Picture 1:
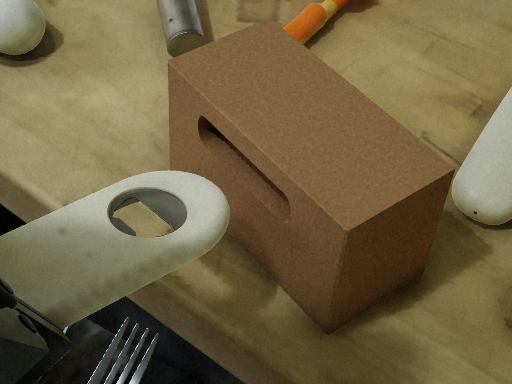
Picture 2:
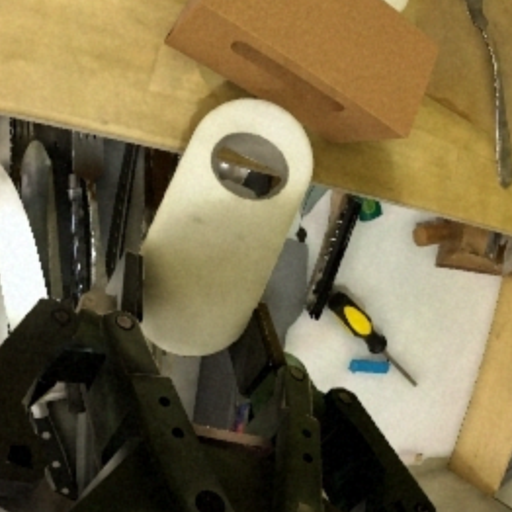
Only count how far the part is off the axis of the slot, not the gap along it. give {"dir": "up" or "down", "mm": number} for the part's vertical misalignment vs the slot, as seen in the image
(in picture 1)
{"dir": "down", "mm": 2.2}

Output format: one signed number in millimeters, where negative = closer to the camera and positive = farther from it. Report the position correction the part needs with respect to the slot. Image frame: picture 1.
-1.3

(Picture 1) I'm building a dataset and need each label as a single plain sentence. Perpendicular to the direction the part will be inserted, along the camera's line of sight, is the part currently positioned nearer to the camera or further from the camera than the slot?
It is positioned further from the camera.

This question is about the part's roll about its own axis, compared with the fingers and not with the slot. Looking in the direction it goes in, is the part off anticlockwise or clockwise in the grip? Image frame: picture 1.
anticlockwise

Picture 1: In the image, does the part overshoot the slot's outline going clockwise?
No.
